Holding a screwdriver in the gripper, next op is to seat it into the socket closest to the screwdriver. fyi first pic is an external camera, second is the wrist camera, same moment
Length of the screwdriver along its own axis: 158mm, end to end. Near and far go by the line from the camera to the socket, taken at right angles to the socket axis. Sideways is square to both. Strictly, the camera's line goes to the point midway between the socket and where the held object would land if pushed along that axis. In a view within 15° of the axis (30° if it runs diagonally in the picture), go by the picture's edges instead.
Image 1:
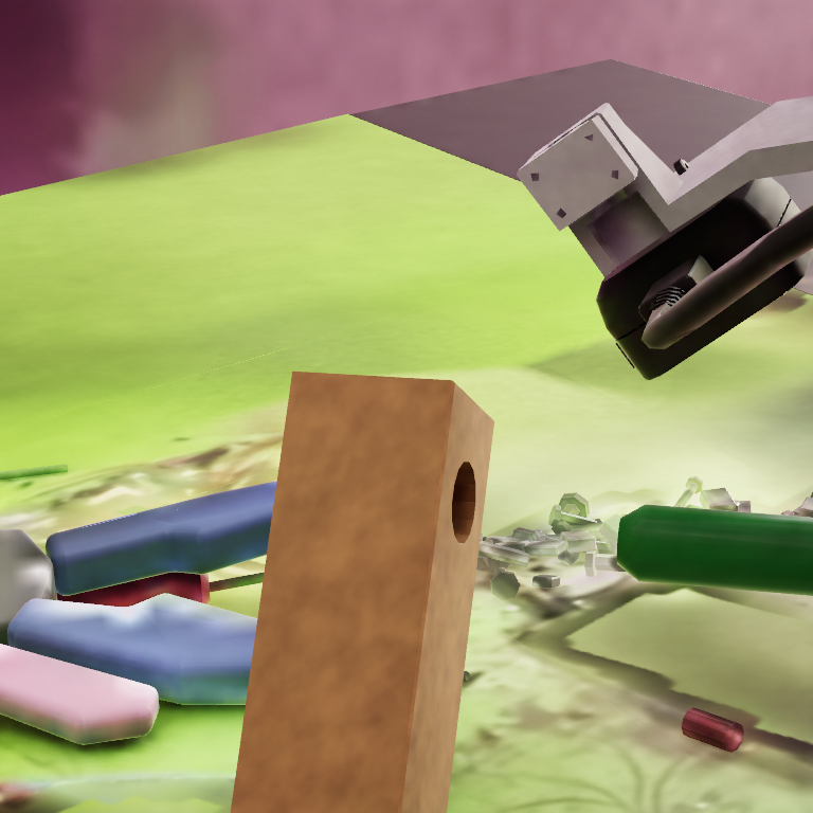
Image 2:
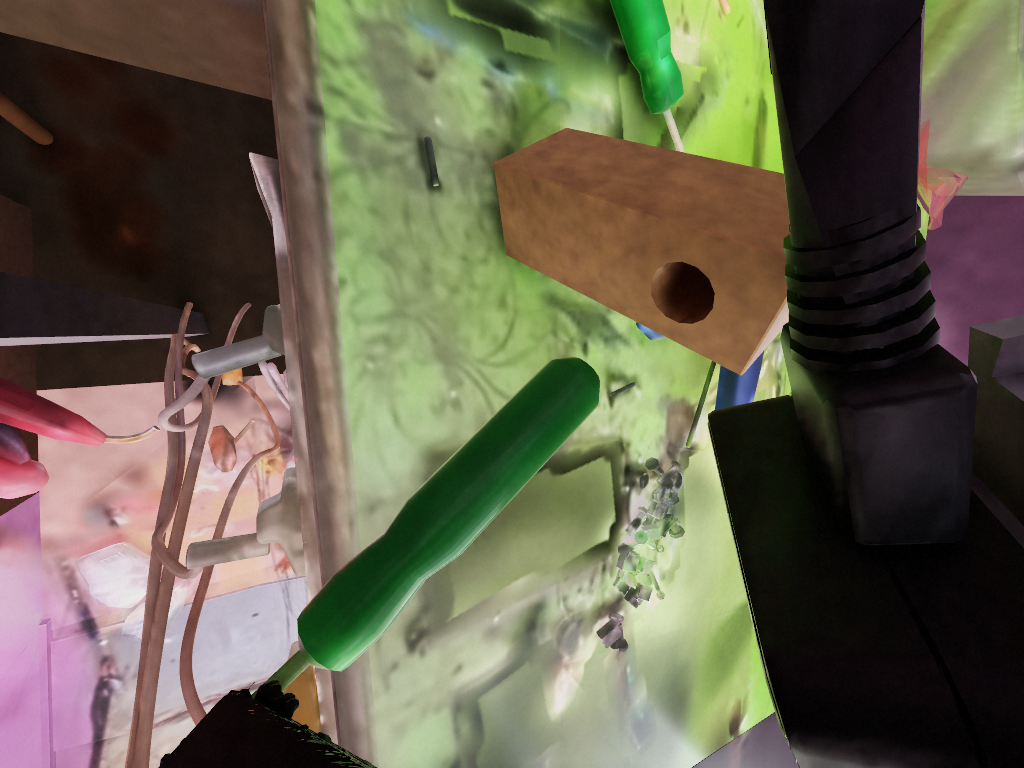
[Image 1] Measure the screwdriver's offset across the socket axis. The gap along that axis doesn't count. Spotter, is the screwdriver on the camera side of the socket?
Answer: No
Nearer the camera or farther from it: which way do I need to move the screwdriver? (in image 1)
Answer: Nearer the camera.
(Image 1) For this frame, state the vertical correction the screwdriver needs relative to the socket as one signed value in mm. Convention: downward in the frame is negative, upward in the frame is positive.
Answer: +5.8 mm
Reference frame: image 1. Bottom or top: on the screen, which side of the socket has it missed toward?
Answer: bottom
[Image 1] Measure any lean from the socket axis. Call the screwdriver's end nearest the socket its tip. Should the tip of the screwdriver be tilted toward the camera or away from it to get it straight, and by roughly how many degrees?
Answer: Away from the camera, 6°
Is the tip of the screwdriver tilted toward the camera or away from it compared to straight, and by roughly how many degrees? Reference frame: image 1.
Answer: Toward the camera, 6°
